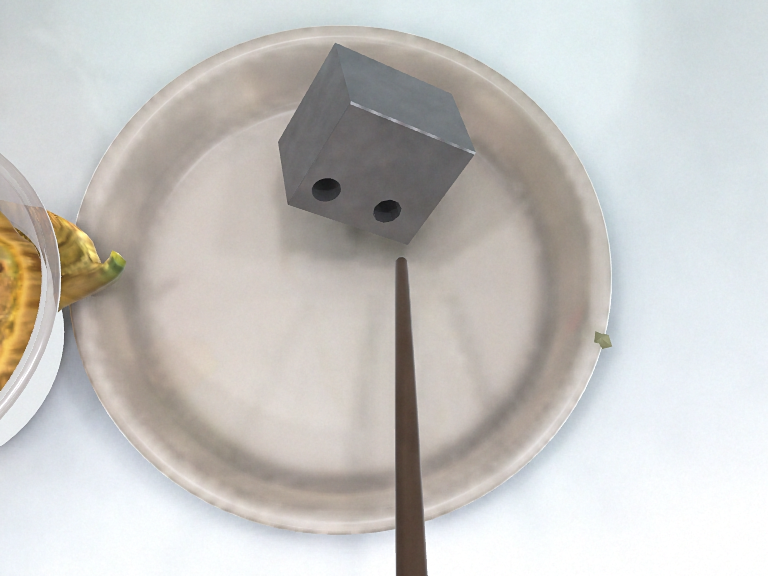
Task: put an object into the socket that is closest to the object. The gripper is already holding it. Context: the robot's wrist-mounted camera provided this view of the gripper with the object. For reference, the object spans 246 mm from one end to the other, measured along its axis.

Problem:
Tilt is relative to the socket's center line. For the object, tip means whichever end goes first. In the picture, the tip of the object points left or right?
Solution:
right
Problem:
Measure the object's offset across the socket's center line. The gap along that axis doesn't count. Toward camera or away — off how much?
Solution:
1.8 mm away from the camera.
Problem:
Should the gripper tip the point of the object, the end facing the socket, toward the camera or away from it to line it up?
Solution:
Toward the camera
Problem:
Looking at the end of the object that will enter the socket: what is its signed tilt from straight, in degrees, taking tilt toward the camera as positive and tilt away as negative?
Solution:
-12°
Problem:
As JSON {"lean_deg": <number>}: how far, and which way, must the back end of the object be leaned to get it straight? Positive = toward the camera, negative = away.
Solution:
{"lean_deg": -12}
